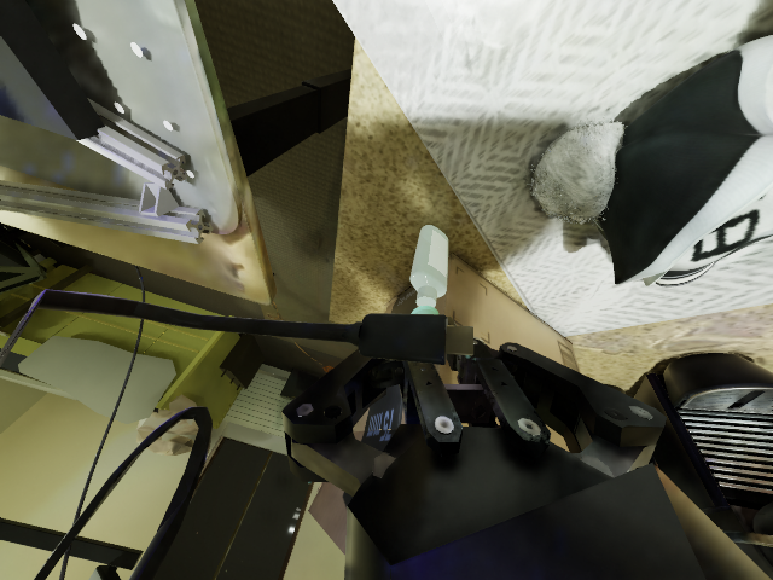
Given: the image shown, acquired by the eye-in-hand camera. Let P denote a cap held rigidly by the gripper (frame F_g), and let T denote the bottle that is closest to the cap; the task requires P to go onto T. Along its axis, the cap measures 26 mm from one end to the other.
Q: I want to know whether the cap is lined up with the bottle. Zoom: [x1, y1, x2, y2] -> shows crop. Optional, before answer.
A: [360, 240, 490, 370]
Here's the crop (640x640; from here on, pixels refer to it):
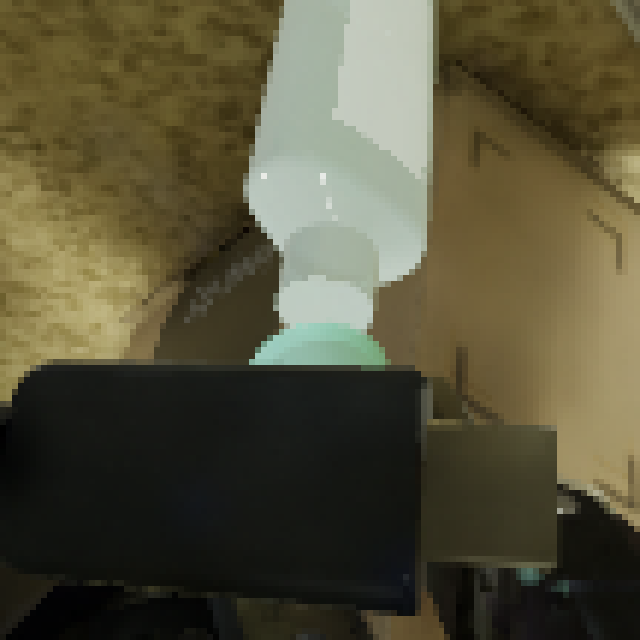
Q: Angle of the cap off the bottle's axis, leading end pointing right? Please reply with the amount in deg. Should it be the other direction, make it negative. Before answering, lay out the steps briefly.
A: Leading end at [316, 376]
10 mm back along its center line: [325, 420]
If it were straight, that would be at [309, 429]
The difference has a component of 14.8 px right
At about 6.65 px/mm, that's 14.8 / 6.65 = 2.2 mm
Its tail end leans asin(2.2 / 10) = 13° that way, so its leading end points left
Final answer: -13
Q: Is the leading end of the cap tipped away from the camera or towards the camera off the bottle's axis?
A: away
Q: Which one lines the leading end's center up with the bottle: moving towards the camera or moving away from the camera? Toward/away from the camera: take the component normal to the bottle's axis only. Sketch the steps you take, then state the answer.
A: Leading end at [316, 376], bottle at [324, 309]
Gap along the axis ≈ 23.2 mm
Pushed straight on, it lands at [330, 266]
Its miss has a component of 43.8 px towards the camera
Scale that way ≈ 3.65 px/mm
Offset = 43.8 / 3.65 = 12.0 mm
Final answer: away
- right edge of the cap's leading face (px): [387, 376]
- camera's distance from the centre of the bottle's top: 20.4 cm
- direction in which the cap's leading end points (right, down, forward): [0.00, -0.57, 0.82]
